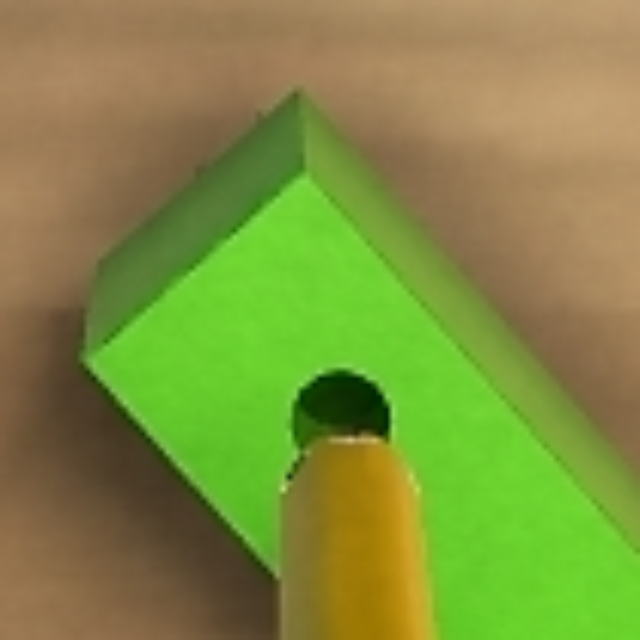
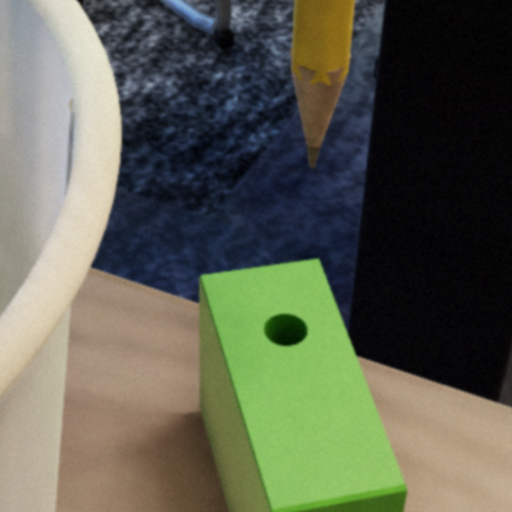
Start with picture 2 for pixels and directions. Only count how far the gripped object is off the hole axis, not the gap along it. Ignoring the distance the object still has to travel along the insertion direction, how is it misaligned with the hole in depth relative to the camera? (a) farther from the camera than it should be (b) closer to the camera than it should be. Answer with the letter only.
a
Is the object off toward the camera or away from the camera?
away from the camera
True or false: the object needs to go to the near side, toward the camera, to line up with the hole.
True
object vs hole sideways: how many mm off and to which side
2 mm, right
